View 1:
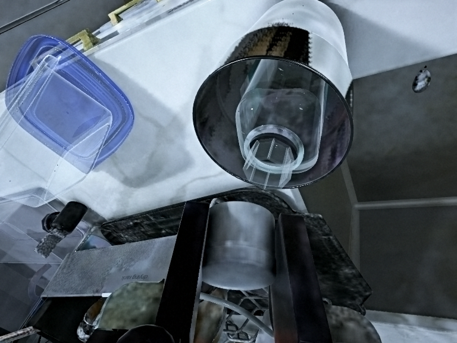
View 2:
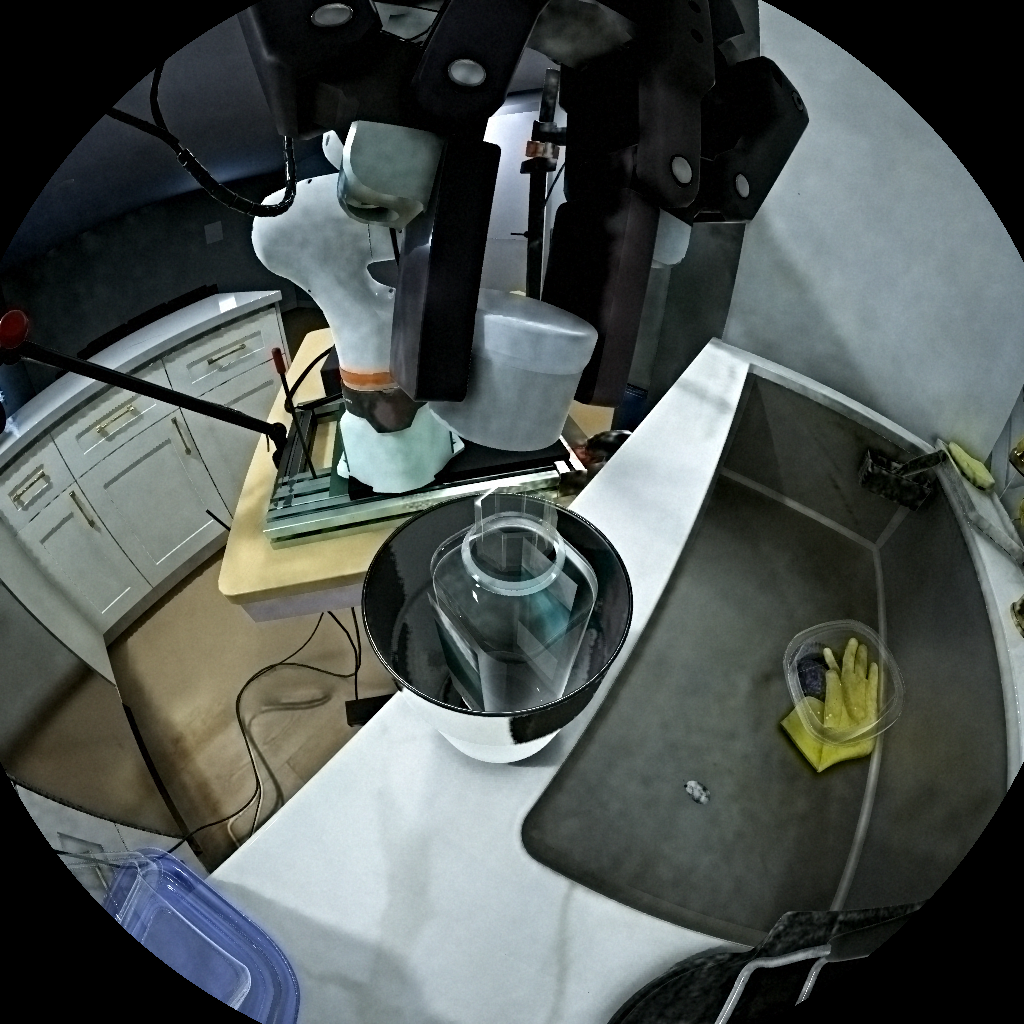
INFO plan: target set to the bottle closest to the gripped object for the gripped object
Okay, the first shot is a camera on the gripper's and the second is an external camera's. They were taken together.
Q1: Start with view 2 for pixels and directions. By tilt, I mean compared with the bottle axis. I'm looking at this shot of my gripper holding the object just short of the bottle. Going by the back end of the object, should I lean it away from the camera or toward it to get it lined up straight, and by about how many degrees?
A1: Toward the camera, 2°
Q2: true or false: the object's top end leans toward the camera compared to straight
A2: false
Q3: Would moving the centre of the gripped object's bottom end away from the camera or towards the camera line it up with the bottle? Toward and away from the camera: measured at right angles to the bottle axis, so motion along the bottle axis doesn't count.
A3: away
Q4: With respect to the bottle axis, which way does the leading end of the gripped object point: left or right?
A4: left
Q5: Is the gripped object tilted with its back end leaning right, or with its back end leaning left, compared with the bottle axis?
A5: right
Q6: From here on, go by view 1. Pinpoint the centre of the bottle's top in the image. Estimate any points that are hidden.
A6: x=266, y=174
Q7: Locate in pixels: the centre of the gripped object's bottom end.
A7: x=239, y=220
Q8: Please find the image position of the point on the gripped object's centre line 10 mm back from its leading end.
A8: x=237, y=248
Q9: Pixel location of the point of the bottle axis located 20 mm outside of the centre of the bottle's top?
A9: x=253, y=216
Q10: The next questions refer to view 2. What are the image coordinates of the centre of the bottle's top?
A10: x=515, y=507
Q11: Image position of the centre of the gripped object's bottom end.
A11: x=495, y=413
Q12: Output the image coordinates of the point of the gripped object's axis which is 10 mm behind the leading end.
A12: x=510, y=359
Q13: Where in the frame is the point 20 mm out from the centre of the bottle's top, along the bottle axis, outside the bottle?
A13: x=518, y=424
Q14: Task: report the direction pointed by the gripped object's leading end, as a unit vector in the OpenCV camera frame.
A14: [-0.26, 0.73, 0.64]
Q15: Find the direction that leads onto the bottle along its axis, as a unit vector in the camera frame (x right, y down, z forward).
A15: [-0.02, 0.73, 0.69]
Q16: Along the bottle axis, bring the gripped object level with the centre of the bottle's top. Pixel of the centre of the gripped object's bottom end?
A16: x=496, y=512
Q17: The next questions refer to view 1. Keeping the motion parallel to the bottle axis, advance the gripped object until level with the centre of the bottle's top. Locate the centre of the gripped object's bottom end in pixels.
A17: x=255, y=170
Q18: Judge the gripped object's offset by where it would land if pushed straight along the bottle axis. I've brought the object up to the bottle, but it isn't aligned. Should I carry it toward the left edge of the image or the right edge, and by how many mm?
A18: The right edge, 4 mm
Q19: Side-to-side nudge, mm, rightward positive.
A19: 4 mm
